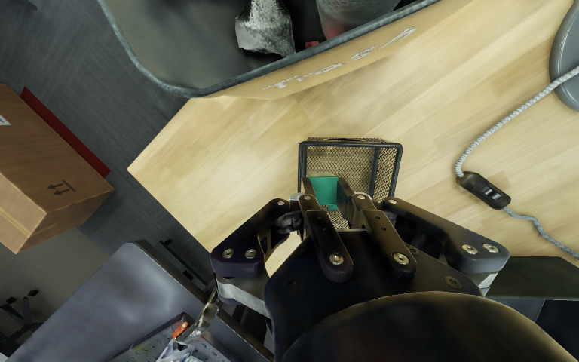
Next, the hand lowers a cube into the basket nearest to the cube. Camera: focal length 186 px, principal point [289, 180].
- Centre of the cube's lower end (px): [318, 185]
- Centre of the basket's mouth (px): [343, 195]
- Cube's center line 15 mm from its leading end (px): [321, 188]
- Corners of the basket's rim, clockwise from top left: [302, 145], [398, 147], [381, 239], [300, 233]
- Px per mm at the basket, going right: 1.0
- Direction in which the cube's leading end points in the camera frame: [-0.03, -0.18, 0.98]
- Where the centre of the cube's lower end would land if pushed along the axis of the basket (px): [318, 182]
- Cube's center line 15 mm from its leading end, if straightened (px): [318, 191]
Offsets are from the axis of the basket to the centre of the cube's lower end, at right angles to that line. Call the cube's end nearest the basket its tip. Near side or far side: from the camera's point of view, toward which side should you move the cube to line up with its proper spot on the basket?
Far side
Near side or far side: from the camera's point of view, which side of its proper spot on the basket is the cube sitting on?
Near side
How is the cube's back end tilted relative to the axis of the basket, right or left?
Right
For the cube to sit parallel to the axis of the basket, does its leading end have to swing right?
Yes
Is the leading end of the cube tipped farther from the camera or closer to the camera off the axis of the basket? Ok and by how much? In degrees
6.2° farther
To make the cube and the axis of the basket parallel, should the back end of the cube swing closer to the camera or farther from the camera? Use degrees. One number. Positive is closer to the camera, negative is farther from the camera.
-6.2
